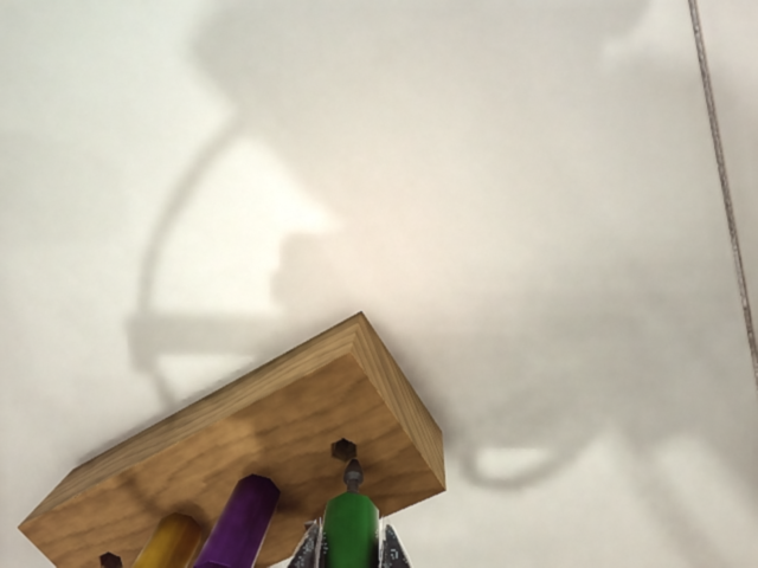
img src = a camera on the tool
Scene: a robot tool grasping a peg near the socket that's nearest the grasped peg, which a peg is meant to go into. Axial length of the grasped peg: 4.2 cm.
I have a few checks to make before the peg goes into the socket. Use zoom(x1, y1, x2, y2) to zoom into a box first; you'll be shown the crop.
zoom(290, 390, 460, 560)
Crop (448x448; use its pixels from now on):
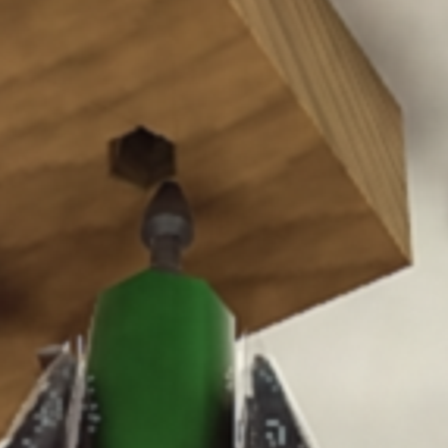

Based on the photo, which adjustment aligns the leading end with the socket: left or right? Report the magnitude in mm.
Left, 2.9 mm

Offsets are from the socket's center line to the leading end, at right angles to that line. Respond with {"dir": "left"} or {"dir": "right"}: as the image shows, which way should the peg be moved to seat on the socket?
{"dir": "left"}

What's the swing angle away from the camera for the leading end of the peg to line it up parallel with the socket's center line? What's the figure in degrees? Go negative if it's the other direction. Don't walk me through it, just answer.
1

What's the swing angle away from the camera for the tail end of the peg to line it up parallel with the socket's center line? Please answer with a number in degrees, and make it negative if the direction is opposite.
-1

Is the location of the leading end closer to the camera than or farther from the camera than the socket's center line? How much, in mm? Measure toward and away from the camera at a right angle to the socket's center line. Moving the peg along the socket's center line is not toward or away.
Farther, 1.2 mm

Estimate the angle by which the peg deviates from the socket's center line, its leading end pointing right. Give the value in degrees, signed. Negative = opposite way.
-5

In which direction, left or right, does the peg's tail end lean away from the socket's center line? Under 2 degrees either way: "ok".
Right
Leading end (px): (170, 186)
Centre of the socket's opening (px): (142, 160)
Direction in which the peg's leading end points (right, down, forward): [0.00, -0.36, 0.93]
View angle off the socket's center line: 39 degrees
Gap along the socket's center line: 1.2 mm
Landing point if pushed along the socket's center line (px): (171, 177)
